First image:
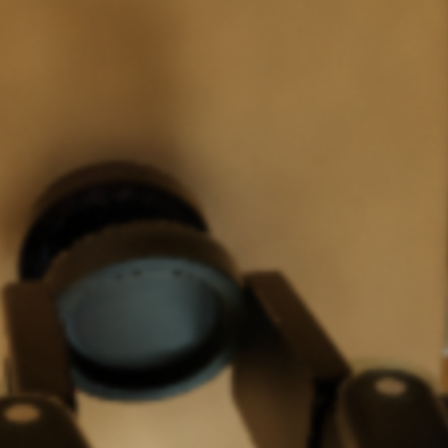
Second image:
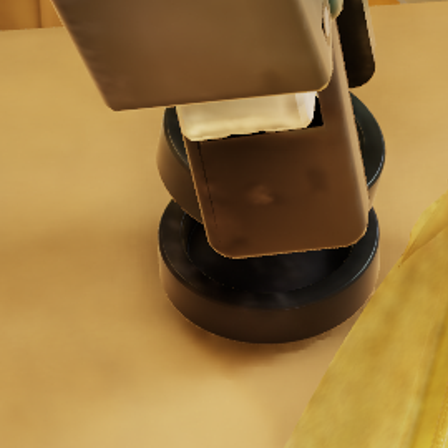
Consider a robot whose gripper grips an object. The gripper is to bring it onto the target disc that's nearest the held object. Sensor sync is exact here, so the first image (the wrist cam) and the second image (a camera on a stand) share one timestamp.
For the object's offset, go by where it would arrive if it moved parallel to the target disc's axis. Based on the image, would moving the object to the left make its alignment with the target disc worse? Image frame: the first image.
No
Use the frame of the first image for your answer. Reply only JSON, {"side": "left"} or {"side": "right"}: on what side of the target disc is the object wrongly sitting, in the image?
{"side": "right"}
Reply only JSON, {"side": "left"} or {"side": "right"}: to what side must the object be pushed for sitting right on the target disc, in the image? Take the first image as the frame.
{"side": "left"}
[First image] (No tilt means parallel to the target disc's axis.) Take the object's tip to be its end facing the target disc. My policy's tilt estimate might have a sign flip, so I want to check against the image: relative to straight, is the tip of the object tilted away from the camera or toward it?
The tip is tilted toward the camera.
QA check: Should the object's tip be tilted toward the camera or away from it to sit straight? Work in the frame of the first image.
The tip should be tilted 11° away from the camera.
